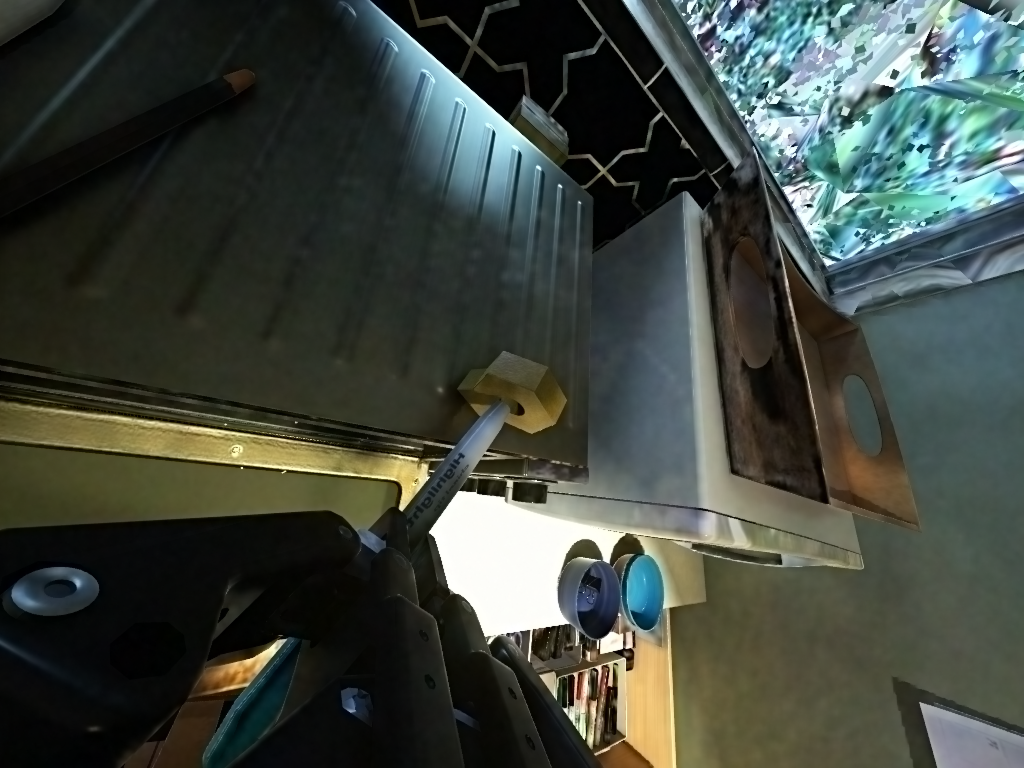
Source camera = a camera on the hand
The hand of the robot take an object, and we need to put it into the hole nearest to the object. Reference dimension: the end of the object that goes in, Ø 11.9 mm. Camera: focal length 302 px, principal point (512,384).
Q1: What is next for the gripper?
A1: Swing the object's rear end 5 degrees right, pivoting on its leading end. Shift the object 4.0 mm right and 2.8 mm to the far side. Then slide it straight in.
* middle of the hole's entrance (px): (511,406)
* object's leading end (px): (503,406)
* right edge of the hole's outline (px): (524,414)
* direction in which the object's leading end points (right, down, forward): [0.53, -0.67, 0.52]
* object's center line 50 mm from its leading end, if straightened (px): (451,490)
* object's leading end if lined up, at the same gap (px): (508,412)
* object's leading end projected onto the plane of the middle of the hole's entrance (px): (506,400)
